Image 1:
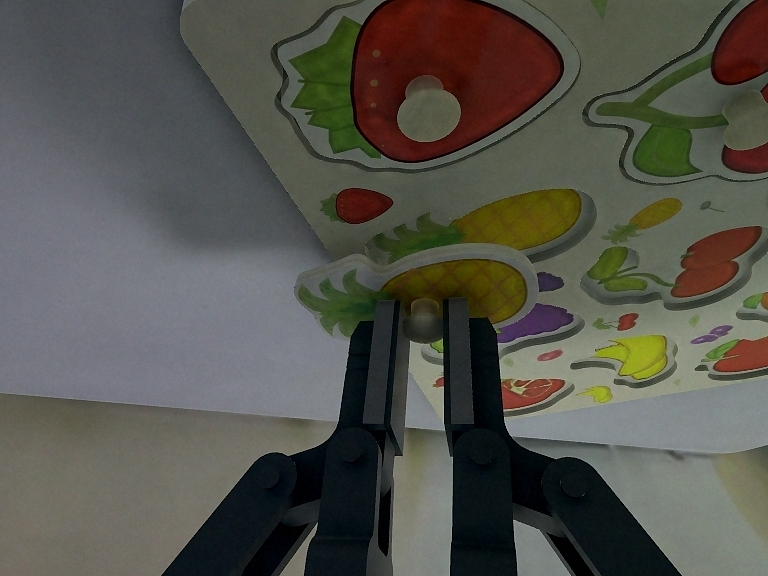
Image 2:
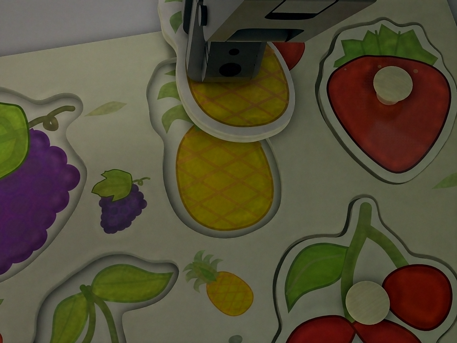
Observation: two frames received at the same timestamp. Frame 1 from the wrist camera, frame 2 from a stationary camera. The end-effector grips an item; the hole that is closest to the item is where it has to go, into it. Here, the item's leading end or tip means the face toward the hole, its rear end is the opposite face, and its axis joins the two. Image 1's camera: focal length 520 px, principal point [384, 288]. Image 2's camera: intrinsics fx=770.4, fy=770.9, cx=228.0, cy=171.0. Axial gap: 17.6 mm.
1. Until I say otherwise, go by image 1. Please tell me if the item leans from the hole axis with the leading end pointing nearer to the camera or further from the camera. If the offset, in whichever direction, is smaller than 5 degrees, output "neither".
further

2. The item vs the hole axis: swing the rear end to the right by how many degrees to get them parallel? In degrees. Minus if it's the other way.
7

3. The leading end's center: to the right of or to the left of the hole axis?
left

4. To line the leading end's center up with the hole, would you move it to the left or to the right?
right

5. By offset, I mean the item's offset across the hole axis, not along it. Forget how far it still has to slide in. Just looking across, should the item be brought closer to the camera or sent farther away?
farther away

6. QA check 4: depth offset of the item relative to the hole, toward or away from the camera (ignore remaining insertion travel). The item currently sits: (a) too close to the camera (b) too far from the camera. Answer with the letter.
a

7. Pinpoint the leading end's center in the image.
[416, 291]

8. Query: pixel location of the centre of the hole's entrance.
[480, 242]

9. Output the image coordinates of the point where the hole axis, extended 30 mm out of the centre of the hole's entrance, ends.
[498, 328]

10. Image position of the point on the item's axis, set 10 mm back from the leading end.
[414, 319]

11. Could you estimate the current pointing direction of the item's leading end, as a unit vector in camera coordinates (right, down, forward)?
[0.07, -0.79, 0.61]

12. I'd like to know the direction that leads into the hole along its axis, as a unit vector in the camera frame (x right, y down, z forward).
[-0.07, -0.85, 0.52]

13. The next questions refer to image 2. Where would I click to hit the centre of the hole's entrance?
[213, 139]

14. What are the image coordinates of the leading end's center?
[227, 55]

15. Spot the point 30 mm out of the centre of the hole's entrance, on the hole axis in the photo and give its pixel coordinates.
[215, 95]

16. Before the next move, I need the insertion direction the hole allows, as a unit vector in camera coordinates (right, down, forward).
[-0.03, 0.40, 0.92]

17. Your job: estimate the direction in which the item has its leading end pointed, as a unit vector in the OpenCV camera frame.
[-0.16, 0.52, 0.84]

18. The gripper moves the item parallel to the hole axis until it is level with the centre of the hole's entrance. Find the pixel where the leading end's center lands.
[226, 82]

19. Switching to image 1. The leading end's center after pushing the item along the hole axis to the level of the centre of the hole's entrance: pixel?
[410, 241]

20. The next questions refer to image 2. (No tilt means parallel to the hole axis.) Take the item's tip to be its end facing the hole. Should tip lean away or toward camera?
away

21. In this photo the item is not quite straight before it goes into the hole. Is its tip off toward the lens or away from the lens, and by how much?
Toward the lens, 8°

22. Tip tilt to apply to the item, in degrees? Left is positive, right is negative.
-7°

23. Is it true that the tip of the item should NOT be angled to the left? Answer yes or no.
yes
